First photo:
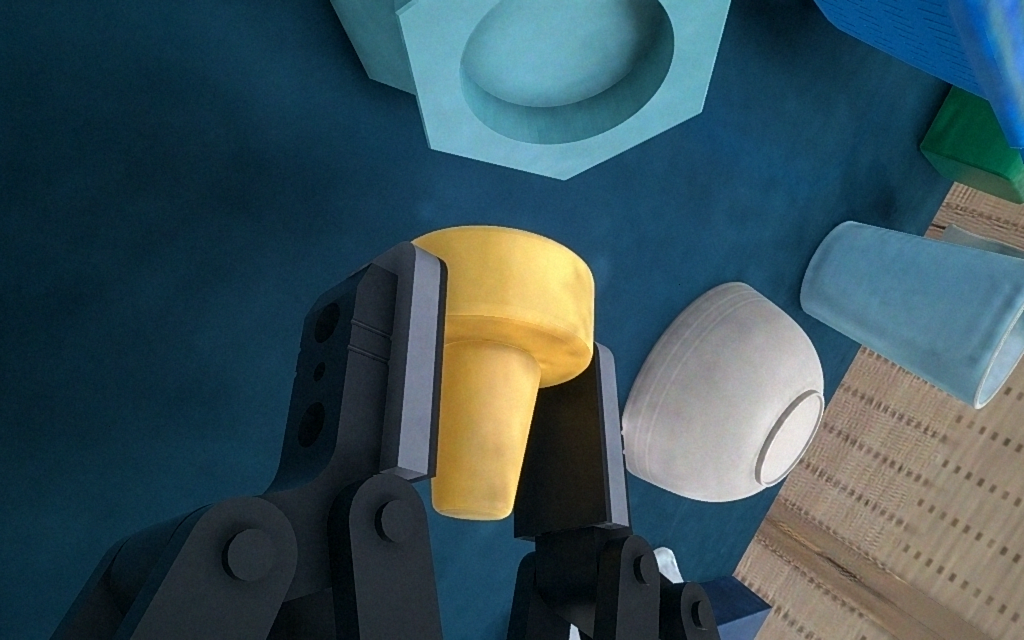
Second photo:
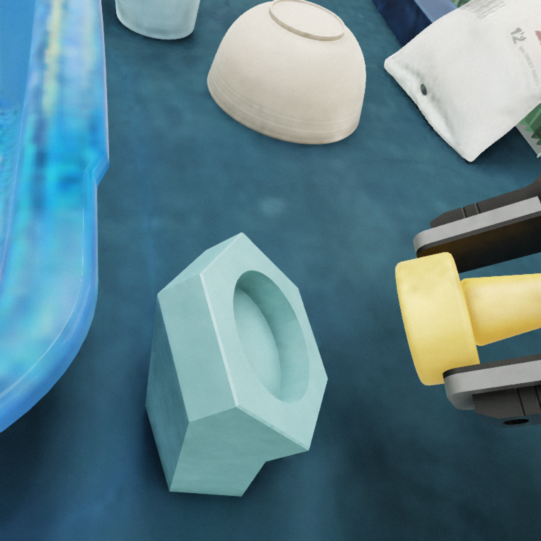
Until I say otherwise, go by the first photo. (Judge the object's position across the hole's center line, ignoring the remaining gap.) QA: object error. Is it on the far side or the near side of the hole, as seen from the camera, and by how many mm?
Far side, 15.1 mm

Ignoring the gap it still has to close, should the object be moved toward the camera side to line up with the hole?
Yes

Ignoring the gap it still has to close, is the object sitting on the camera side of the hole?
No

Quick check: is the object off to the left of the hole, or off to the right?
It's off to the left.

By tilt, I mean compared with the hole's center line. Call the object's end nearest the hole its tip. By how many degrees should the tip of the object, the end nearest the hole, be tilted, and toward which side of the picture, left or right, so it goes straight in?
11.1° to the left

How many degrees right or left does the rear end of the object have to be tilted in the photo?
11.1° right.

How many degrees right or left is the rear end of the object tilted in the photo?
11.1° left.
